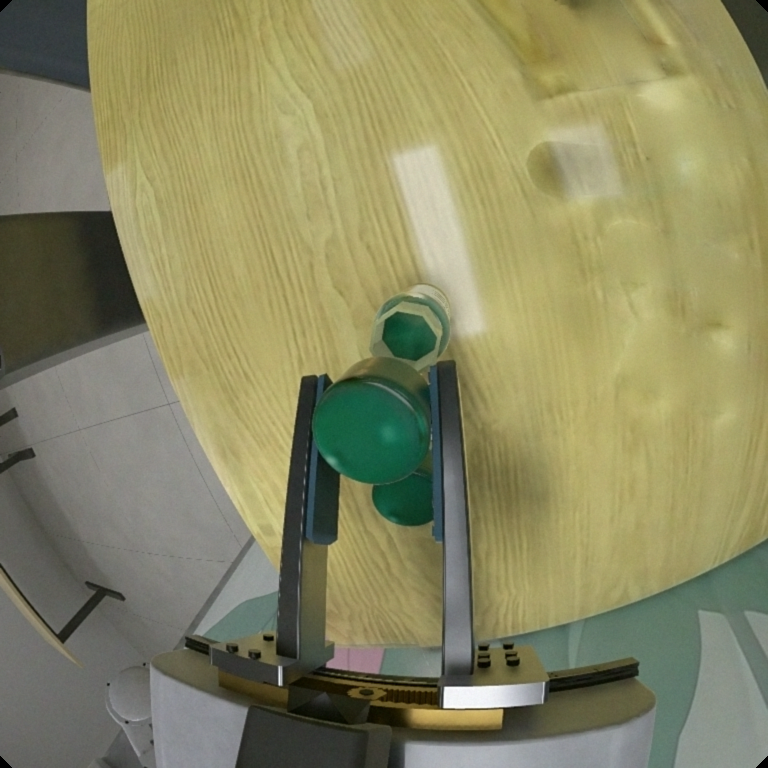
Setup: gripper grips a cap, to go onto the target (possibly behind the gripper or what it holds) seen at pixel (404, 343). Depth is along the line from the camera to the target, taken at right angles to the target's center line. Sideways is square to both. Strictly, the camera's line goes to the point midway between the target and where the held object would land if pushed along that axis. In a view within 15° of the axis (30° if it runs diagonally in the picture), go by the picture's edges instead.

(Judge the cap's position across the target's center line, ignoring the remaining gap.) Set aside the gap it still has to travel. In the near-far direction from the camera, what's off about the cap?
It's too far from the camera.

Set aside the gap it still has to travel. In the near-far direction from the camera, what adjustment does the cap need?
Move it nearer the camera.
